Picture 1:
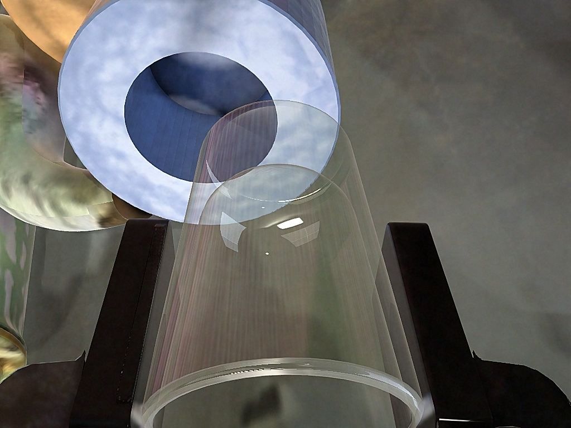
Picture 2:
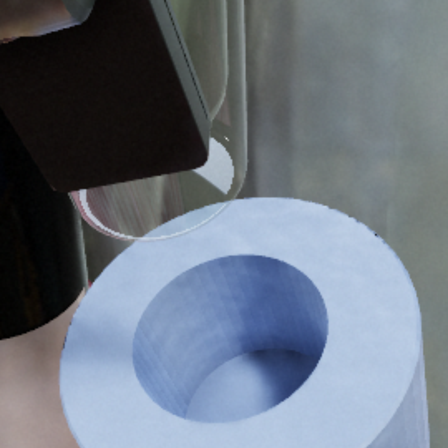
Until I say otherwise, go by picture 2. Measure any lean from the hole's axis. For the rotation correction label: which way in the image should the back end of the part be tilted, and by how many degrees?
Left, 7°
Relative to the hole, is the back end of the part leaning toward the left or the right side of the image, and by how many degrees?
Toward the right side, 7 degrees
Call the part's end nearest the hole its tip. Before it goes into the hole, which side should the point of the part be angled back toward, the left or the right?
It should be angled back toward the right.
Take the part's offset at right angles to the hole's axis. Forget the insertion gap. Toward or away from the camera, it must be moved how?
Toward the camera
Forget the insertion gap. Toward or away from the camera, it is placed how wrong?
Too far away from the camera
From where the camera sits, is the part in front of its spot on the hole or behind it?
behind
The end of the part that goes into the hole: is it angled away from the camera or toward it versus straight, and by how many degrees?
Away from the camera, 2°
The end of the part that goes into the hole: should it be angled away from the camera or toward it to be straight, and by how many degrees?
Toward the camera, 2°
